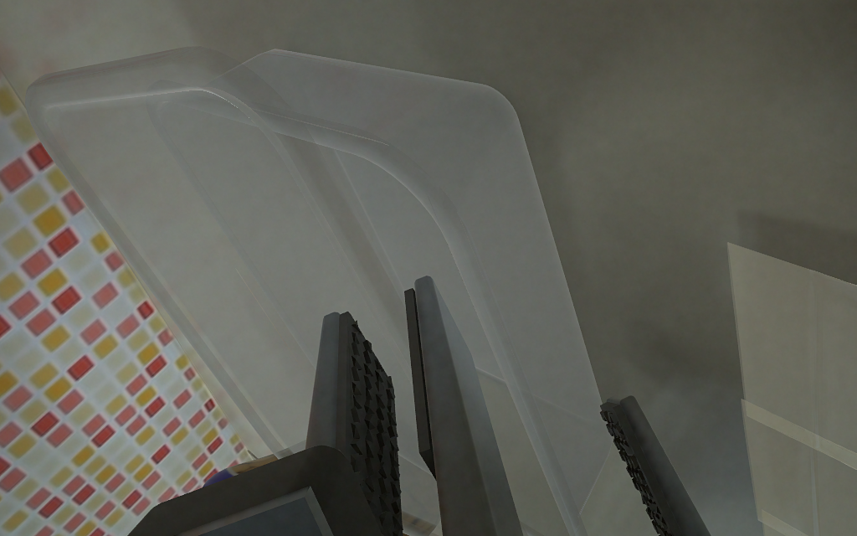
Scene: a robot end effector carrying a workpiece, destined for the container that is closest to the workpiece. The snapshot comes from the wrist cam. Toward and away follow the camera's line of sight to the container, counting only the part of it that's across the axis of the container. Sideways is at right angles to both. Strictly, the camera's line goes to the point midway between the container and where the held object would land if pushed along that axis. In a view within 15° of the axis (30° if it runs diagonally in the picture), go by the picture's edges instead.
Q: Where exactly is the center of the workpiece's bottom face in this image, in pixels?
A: (287, 337)
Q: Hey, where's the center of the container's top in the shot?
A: (375, 346)
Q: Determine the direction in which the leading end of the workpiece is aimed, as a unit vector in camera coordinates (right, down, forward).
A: [0.58, -0.63, 0.52]
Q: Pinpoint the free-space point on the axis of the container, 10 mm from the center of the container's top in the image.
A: (352, 371)
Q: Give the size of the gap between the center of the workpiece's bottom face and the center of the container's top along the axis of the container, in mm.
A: 16.0 mm
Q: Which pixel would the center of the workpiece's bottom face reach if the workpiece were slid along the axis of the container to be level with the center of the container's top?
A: (326, 298)
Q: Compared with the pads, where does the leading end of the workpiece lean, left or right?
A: Right
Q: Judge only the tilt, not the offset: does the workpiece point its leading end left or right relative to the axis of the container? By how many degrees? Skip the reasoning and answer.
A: 0°
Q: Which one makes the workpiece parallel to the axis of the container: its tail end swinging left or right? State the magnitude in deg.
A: 0°
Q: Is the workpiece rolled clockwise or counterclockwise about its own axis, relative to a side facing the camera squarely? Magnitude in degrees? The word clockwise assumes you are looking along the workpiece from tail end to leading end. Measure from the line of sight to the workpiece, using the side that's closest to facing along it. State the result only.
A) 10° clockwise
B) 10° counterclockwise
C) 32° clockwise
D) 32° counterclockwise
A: C
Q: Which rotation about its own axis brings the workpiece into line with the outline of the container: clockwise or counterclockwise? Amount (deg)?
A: Clockwise, 9°
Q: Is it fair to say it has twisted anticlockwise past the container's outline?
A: Yes
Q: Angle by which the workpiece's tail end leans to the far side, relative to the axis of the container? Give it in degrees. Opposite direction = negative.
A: -7
